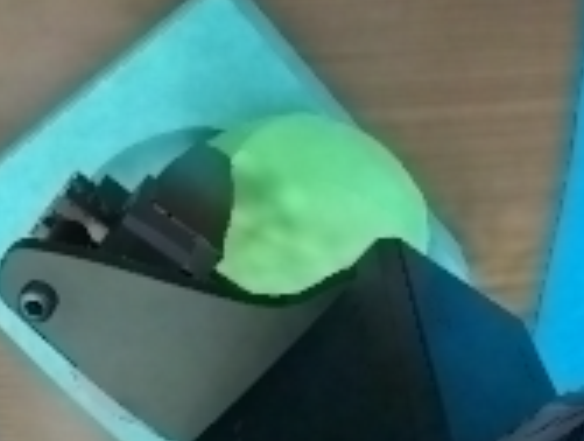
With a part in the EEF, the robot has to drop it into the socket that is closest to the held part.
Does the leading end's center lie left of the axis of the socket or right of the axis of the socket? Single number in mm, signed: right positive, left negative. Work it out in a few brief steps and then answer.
Leading end at [290, 241], socket at [202, 257]
Gap along the axis ≈ 2.7 mm
Pushed straight in, it lands at [290, 236]
Its miss has a component of 84.4 px right
Scale that way ≈ 4.17 px/mm
Offset = 84.4 / 4.17 = 20.2 mm
Answer: 20.2
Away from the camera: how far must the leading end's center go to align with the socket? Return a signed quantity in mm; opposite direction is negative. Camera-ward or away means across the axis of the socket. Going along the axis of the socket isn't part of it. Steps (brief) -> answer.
Leading end at [290, 241], socket at [202, 257]
Gap along the axis ≈ 2.7 mm
Pushed straight in, it lands at [290, 236]
Its miss has a component of 33.6 px closer to the camera
Scale that way ≈ 3.6 px/mm
Offset = 33.6 / 3.6 = 9.3 mm
Answer: 9.3
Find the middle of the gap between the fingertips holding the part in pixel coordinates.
[297, 264]
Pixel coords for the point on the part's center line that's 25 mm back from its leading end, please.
[289, 292]
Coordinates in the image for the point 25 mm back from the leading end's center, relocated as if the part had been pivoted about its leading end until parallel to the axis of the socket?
[288, 295]
